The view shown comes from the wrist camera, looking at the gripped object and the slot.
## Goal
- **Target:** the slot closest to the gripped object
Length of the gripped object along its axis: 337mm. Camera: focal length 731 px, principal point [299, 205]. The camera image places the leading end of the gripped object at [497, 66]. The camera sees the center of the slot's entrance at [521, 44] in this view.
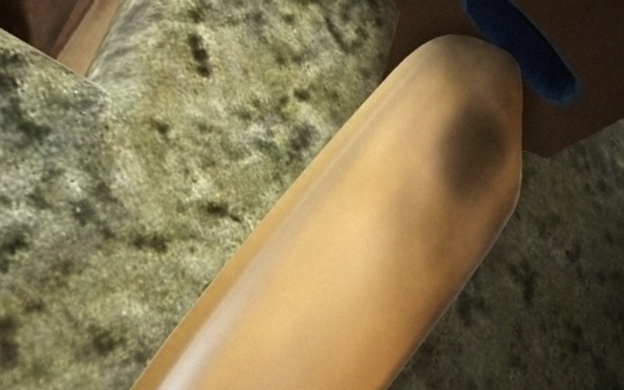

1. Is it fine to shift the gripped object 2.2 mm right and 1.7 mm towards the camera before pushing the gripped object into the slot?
No. Tilt the gripped object's tail end 3° right, pivoting on its leading end. Then make that move, and guide it straight in.
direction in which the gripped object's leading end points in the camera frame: [0.52, -0.58, 0.63]
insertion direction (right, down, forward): [0.47, -0.62, 0.63]
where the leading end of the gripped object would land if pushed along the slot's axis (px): [509, 46]
